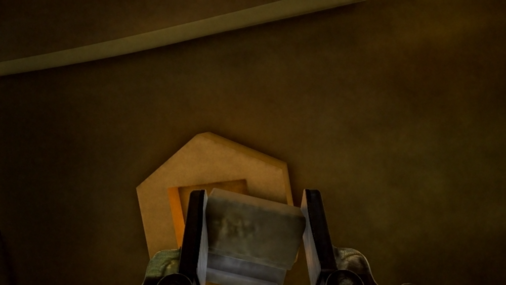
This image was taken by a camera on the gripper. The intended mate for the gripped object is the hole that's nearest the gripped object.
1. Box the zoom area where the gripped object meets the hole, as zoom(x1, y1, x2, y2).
zoom(100, 25, 360, 285)
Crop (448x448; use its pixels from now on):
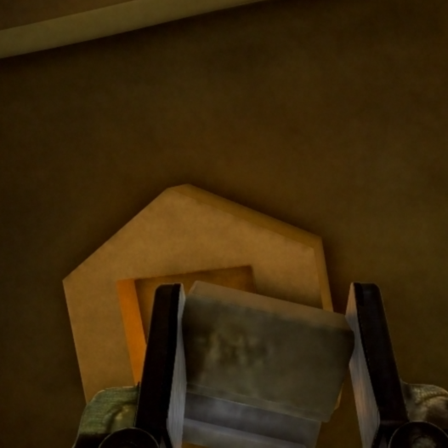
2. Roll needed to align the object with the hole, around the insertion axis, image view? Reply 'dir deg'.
ccw 23
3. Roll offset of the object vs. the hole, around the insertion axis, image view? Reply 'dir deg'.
cw 23
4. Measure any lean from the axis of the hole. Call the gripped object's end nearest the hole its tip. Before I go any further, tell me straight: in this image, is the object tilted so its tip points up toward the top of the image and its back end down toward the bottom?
No
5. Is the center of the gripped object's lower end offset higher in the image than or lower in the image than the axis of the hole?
Lower
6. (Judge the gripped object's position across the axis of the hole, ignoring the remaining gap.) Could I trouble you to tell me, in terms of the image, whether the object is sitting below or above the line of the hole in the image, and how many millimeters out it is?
Below, 2.5 mm
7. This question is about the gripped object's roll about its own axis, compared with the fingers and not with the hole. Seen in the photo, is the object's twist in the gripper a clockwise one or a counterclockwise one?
It's a clockwise twist.
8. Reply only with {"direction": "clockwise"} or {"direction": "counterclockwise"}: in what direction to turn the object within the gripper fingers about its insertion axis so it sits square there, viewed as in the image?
{"direction": "counterclockwise"}
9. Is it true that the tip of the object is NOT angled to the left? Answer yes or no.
no
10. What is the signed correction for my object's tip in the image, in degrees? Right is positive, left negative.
13°
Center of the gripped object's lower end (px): (253, 369)
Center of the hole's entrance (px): (193, 341)
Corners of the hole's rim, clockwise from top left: (115, 280), (251, 263), (275, 405), (140, 413)
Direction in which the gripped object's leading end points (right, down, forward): [-0.01, -0.07, 1.00]
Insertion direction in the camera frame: [0.22, -0.11, 0.97]
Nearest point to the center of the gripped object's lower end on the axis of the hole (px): (181, 354)
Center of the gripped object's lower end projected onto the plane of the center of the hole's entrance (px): (261, 355)
